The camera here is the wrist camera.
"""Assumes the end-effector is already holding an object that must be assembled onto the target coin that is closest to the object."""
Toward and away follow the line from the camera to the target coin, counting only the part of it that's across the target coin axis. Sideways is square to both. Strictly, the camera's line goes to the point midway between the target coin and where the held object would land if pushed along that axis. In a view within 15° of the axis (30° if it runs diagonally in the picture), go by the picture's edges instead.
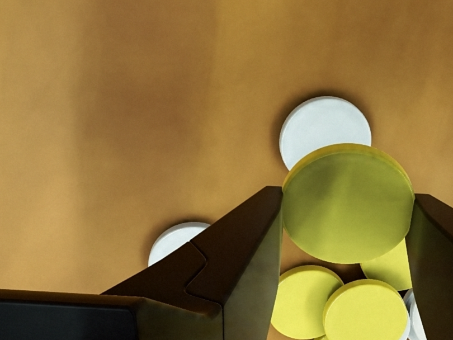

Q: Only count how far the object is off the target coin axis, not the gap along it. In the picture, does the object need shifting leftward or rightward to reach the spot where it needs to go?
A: It needs shifting rightward.

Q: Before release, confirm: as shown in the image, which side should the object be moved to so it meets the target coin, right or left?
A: Right

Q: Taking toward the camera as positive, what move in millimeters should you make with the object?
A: -5 mm

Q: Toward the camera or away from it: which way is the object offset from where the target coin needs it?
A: Toward

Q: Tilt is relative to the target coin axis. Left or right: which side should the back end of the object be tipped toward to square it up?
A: Right
